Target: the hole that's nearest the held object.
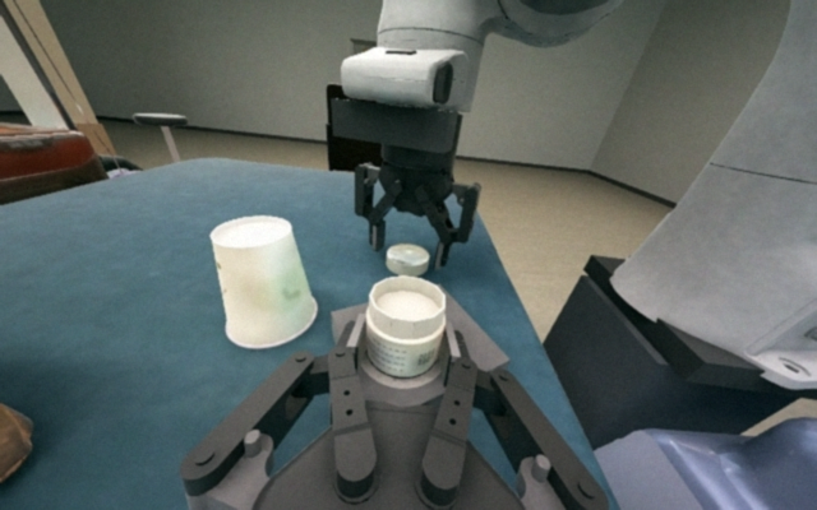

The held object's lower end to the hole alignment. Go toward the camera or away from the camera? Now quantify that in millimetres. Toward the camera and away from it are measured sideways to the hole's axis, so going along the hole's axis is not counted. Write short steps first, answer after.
Leading end at [402, 347], hole at [402, 343]
Gap along the axis ≈ 2.9 mm
Pushed straight in, it lands at [402, 350]
Its miss has a component of 6.5 px toward the camera
Scale that way ≈ 1.17 px/mm
Offset = 6.5 / 1.17 = 5.6 mm
Final answer: 5.6 mm away
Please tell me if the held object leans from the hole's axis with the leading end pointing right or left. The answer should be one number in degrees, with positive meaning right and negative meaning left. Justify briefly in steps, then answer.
Leading end at [402, 347]
30 mm back along its center line: [406, 313]
If it were straight, that would be at [406, 316]
The difference has a component of 0.6 px left
At about 1.56 px/mm, that's 0.6 / 1.56 = 0.4 mm
Its tail end leans asin(0.4 / 30) = 1° that way, so its leading end points right
Final answer: 1
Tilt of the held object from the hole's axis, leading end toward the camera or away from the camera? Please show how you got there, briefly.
If it were straight, the held object would be seen about 38° from end-on
It's seen about 44° from end-on
Its tail end leans 44 - 38 = 6° away from the camera, so its leading end points toward the camera
Final answer: toward
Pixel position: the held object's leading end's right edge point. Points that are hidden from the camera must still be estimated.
[437, 352]
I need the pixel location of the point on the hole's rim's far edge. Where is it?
[405, 317]
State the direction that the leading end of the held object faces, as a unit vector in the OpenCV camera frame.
[-0.09, 0.90, 0.43]
